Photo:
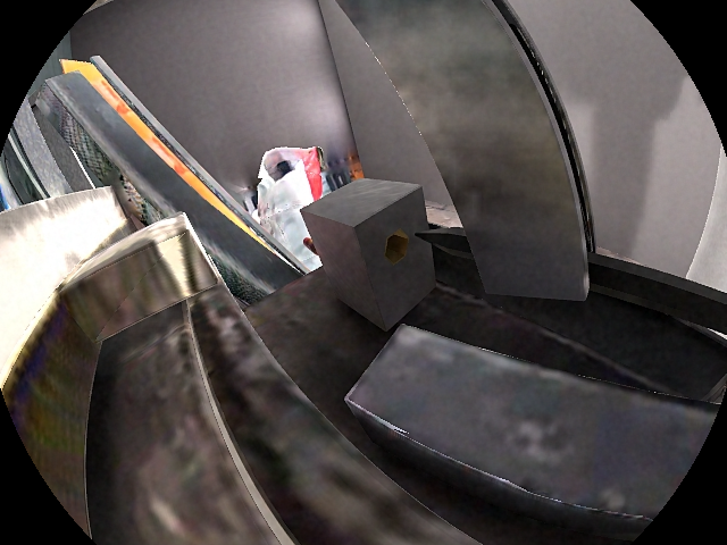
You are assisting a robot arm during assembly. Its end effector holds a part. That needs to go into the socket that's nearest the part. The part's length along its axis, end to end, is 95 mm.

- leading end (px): (415, 233)
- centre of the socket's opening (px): (396, 247)
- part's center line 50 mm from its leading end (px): (588, 270)
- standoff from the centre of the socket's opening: 3.3 mm
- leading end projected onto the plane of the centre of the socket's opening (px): (407, 231)
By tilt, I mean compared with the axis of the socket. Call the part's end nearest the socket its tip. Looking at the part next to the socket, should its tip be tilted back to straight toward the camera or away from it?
Its tip should be tilted back toward the camera.
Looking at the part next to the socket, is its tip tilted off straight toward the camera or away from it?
Its tip is tilted off away from the camera.
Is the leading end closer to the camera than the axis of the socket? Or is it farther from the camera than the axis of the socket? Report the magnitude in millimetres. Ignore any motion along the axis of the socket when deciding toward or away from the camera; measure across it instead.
farther, 2.4 mm
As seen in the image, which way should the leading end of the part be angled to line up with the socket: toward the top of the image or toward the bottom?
top
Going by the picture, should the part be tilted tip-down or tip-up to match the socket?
tip-up
